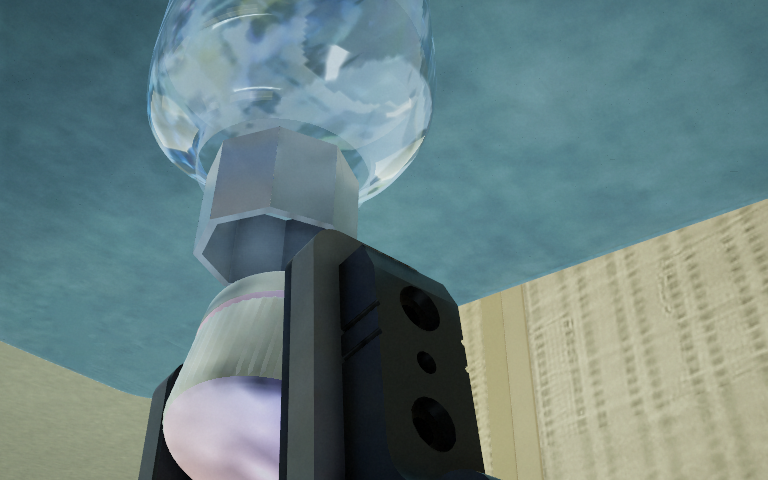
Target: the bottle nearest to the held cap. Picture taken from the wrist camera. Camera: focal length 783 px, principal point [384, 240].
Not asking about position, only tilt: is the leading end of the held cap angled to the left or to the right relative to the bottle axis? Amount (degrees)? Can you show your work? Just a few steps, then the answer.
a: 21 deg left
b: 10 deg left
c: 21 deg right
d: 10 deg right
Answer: Leading end at [304, 349]
20 mm back along its center line: [271, 455]
If it were straight, that would be at [294, 476]
The difference has a component of 24.9 px to the left
At about 7.27 px/mm, that's 24.9 / 7.27 = 3.4 mm
Its tail end leans asin(3.4 / 20) = 10° that way, so its leading end points to the right
=> d
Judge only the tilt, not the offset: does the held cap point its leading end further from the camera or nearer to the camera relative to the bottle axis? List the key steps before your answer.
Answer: If it were straight, the held cap would be seen about 62° from end-on
It's seen about 48° from end-on
Its tail end leans 62 - 48 = 14° nearer to the camera, so its leading end points further from the camera
=> Further
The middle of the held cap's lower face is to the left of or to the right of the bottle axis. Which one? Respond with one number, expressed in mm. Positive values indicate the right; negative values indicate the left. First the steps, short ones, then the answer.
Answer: Leading end at [304, 349], bottle at [274, 257]
Gap along the axis ≈ 16.4 mm
Pushed straight on, it lands at [311, 262]
Its miss has a component of 36.7 px to the right
Scale that way ≈ 6.01 px/mm
Offset = 36.7 / 6.01 = 6.1 mm
=> +6.1
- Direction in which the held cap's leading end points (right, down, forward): [0.14, -0.61, 0.78]
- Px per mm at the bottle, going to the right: 6.1
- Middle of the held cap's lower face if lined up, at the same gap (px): [265, 344]
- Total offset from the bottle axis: 6.1 mm
